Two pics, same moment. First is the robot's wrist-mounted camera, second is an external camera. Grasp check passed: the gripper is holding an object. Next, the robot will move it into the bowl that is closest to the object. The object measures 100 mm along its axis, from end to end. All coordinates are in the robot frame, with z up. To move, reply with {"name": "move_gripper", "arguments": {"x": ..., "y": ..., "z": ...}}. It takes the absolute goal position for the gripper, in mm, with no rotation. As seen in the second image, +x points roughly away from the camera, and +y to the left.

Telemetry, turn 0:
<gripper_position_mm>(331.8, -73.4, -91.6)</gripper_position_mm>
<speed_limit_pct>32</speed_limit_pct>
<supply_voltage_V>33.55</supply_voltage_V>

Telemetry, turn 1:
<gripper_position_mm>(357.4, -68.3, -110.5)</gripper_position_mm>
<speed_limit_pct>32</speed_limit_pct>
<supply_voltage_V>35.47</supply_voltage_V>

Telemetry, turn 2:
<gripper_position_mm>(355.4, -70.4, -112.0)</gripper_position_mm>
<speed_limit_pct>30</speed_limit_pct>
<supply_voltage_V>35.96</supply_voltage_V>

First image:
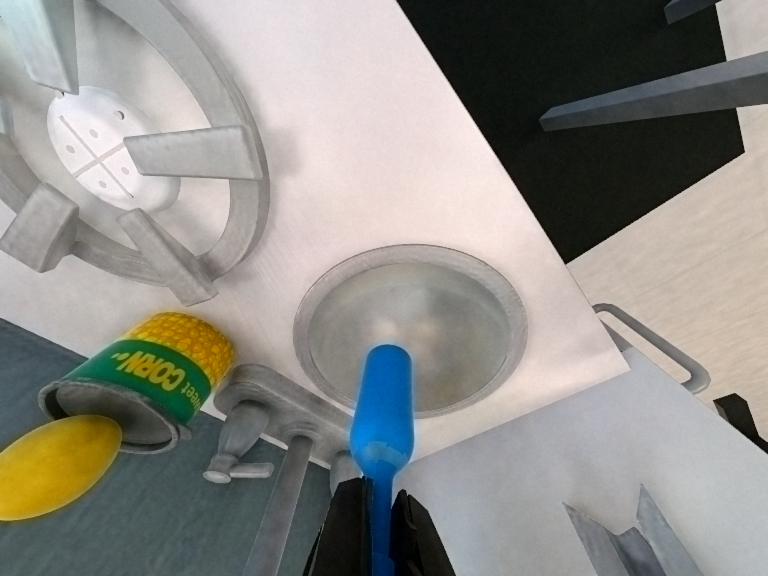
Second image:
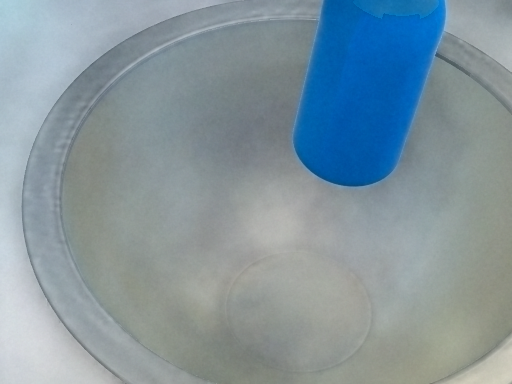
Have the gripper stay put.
{"name": "move_gripper", "arguments": {"x": 355.4, "y": -70.4, "z": -112.0}}
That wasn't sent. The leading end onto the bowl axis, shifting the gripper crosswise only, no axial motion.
{"name": "move_gripper", "arguments": {"x": 346.8, "y": -60.3, "z": -112.0}}
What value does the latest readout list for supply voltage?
35.96 V
